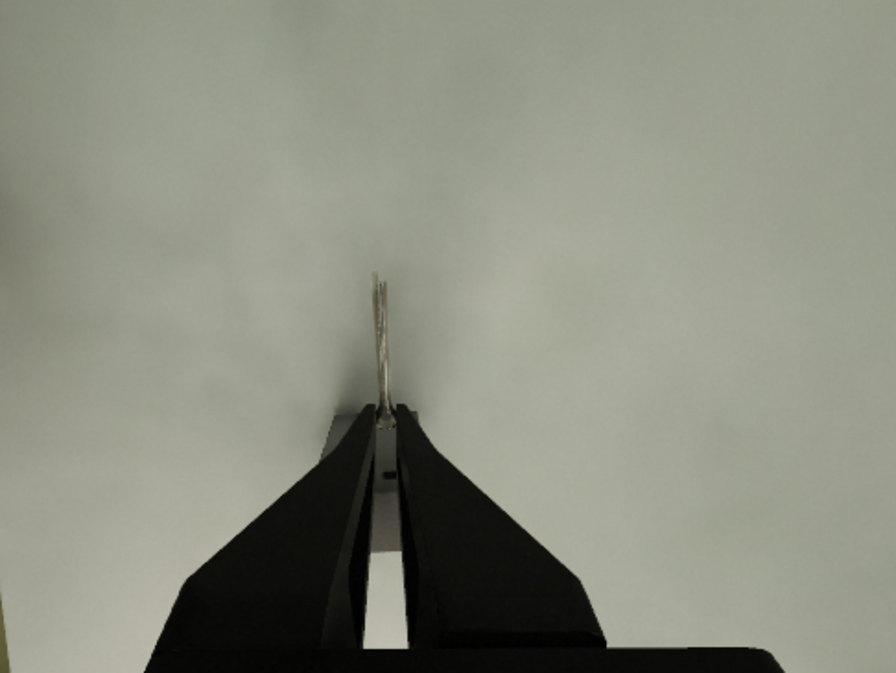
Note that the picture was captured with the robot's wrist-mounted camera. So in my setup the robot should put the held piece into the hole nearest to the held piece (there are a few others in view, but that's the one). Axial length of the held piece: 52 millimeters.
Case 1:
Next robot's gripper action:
Tilt the held piece's back end 14.3° away from the camera, pivoting on its leading end. Move the held piece 1.8 mm right and 1.7 mm away from the camera. Then guide it straight in.
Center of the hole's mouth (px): (394, 474)
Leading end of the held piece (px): (386, 428)
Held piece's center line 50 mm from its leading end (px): (379, 281)
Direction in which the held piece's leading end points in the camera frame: [0.03, 0.85, 0.53]
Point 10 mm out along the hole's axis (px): (393, 449)
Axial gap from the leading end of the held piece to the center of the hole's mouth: 19.4 mm
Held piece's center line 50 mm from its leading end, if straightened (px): (376, 273)
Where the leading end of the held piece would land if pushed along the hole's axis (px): (389, 478)
